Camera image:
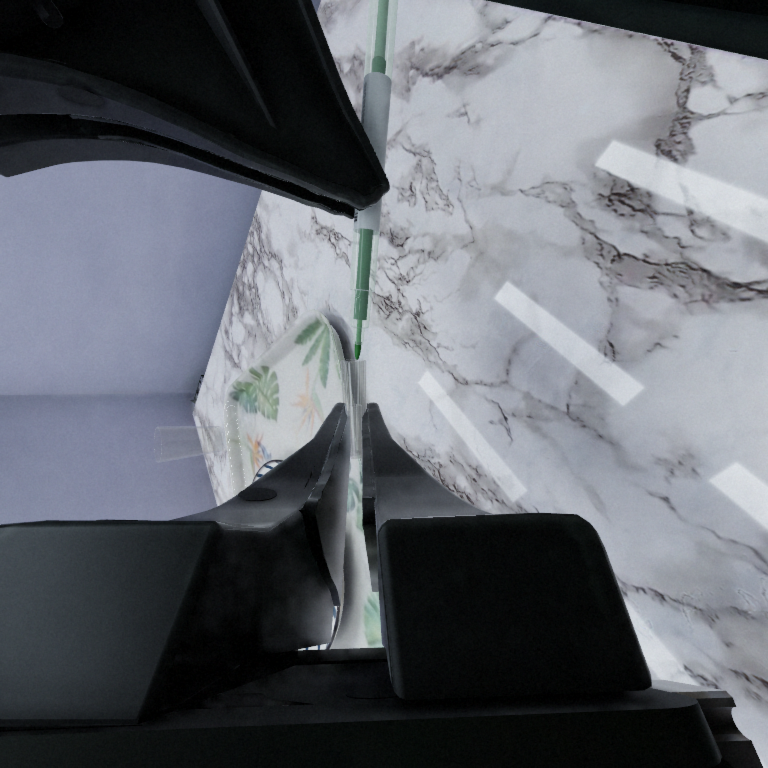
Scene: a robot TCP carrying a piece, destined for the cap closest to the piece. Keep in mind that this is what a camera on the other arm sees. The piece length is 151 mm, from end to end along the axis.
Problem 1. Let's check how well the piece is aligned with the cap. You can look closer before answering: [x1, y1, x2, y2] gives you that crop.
[320, 280, 420, 380]
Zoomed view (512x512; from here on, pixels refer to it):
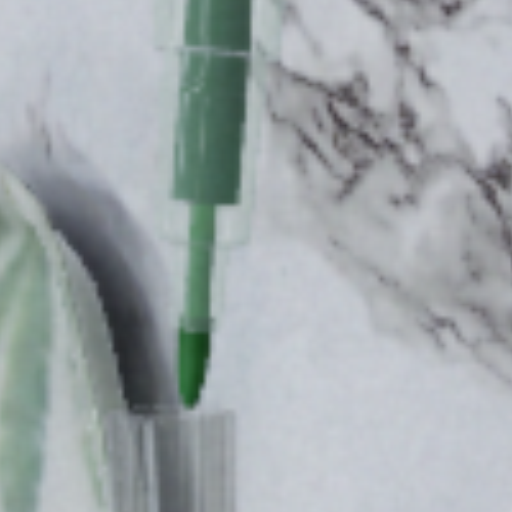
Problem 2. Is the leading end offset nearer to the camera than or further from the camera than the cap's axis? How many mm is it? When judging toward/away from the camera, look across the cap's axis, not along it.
Hard to tell from this view: probably between 13 mm nearer and 8 mm further. A closer look or another angle would help.
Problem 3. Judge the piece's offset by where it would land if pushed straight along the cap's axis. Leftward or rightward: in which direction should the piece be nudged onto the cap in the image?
Leftward
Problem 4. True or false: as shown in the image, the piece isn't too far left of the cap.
True
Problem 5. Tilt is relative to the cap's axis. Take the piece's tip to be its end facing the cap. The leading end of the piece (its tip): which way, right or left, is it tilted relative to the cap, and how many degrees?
Left, 5°
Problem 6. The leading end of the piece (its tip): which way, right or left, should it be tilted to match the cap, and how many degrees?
Right, 5°
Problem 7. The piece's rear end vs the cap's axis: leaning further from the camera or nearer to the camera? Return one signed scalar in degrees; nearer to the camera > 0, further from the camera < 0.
2
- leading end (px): (189,410)
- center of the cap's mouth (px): (172,413)
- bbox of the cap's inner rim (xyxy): [118, 408, 224, 417]
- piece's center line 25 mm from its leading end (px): (214,81)
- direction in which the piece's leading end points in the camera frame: [-0.09, 0.98, 0.18]
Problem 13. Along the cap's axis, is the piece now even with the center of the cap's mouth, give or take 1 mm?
yes
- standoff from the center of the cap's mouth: 1 mm
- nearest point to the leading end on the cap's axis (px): (171,405)
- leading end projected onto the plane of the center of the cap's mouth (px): (189,418)
